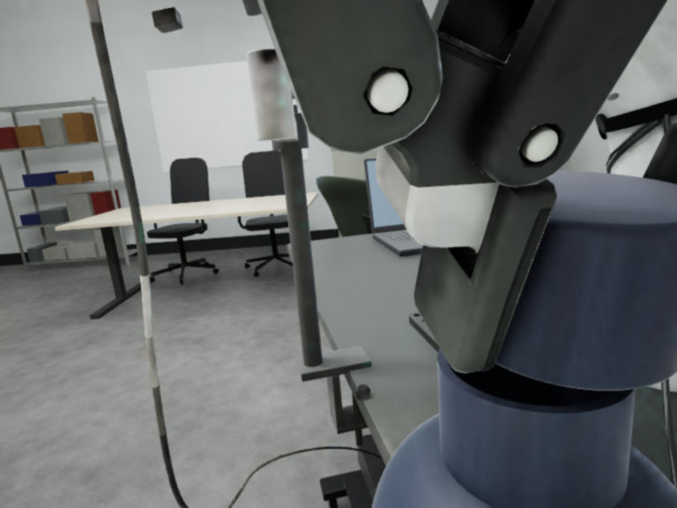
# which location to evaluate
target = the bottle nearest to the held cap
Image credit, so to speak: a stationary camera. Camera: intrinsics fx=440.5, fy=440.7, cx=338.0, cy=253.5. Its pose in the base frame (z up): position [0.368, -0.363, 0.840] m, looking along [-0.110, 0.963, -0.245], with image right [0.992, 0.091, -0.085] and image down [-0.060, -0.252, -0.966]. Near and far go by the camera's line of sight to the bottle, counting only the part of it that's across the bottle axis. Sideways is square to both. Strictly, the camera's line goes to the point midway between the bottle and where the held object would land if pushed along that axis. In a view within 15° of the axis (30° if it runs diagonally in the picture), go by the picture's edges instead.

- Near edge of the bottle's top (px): (524, 411)
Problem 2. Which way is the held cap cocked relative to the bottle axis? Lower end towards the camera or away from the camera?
Away
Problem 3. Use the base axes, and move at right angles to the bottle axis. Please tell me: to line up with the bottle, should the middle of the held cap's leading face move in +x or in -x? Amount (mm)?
-x, 6 mm
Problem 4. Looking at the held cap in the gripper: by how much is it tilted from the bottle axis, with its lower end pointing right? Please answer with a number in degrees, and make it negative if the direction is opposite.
-6
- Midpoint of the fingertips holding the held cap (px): (546, 323)
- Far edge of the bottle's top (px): (531, 323)
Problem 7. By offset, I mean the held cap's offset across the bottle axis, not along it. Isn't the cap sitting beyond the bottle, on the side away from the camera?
Yes
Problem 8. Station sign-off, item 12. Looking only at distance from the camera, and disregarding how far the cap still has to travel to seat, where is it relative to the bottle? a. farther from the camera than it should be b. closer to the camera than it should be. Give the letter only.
a
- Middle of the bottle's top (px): (528, 359)
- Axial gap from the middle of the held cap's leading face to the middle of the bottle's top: 6 mm
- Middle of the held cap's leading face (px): (555, 326)
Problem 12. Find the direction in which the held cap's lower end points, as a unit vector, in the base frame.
[-0.06, 0.12, -0.99]
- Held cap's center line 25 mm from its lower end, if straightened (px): (560, 204)
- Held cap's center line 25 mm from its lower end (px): (575, 207)
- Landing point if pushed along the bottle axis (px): (554, 352)
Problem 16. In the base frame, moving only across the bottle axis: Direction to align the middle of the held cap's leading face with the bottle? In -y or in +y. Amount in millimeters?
-y, 3 mm
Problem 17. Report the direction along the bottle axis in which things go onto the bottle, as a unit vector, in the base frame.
[0.00, 0.00, -1.00]
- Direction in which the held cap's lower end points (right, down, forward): [0.03, 0.93, 0.36]
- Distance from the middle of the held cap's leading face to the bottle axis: 7 mm
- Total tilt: 8 degrees
